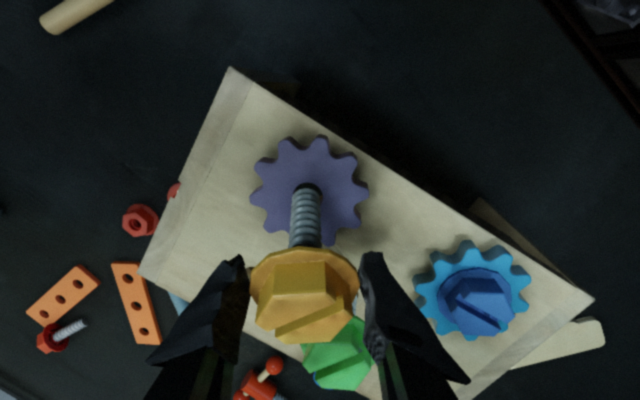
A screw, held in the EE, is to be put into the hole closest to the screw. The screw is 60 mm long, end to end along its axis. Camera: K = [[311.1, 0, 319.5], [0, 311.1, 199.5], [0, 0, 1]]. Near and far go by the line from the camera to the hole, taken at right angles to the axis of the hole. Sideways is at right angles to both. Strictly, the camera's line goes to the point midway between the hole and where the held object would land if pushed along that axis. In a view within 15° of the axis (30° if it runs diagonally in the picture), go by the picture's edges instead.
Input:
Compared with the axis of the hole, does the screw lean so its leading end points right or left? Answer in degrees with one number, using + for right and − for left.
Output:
-12
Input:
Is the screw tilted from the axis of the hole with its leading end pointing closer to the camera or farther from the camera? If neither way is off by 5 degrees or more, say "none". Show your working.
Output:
Leading end at [307, 196]
50 mm back along its center line: [305, 293]
If it were straight, that would be at [283, 258]
The difference has a component of 30.2 px farther from the camera
At about 2.86 px/mm, that's 30.2 / 2.86 = 10.6 mm
Its rear end leans asin(10.6 / 50) = 12° that way, so its leading end points closer to the camera
Final answer: Closer
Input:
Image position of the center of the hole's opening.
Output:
[307, 197]
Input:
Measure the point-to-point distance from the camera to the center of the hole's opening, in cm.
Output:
13.9 cm
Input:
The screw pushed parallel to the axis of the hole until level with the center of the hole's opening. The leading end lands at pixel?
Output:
[308, 193]
